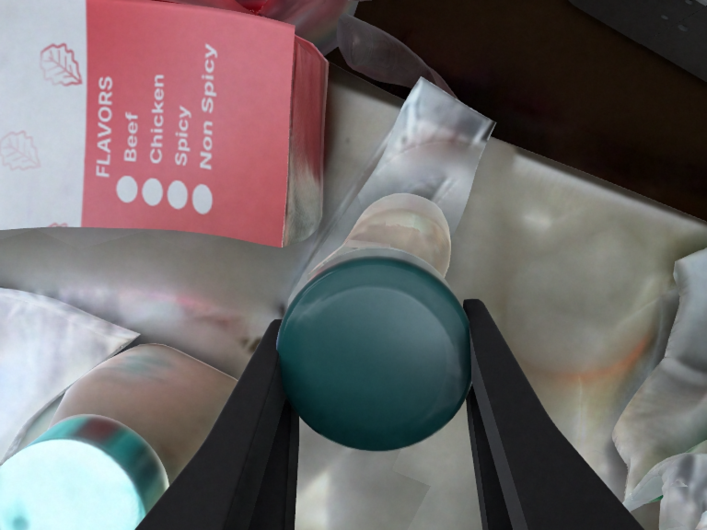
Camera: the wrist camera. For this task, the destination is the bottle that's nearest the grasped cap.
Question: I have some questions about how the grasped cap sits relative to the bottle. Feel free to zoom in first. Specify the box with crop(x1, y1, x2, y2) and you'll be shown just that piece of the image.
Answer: crop(260, 190, 520, 450)
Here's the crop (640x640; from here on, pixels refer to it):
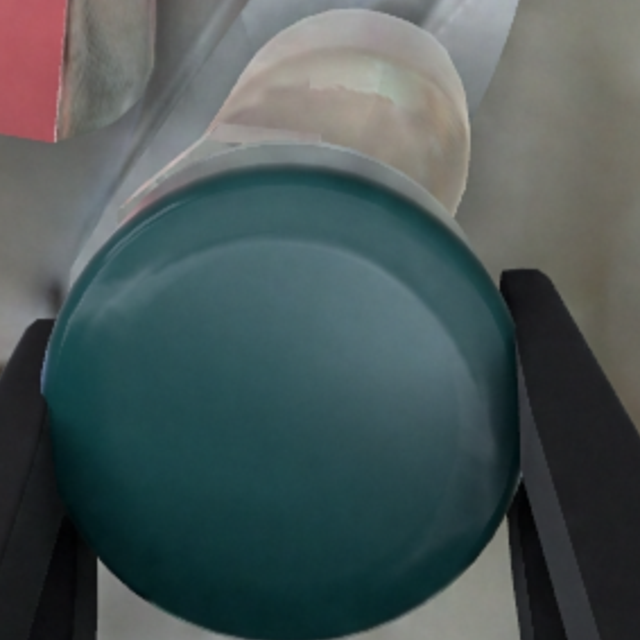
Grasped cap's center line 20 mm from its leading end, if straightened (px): x=278, y=410

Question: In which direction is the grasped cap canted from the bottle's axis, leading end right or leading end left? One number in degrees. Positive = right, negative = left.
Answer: -1
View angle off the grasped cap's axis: 14°
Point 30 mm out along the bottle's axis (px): x=223, y=353
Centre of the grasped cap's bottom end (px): x=289, y=345
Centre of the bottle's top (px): x=247, y=281
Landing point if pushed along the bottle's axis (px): x=298, y=288

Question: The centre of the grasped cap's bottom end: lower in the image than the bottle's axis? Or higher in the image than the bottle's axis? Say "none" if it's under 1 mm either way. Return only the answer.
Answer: none

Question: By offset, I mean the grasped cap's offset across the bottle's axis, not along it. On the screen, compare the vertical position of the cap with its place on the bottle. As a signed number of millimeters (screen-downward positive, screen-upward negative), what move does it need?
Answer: -1 mm
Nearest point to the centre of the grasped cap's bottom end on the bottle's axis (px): x=229, y=336
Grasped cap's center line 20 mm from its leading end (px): x=283, y=409

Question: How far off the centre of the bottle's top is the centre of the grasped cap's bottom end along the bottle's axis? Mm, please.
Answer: Hard to tell from nearly end-on: roughly 14 to 31 mm. A side view would help.
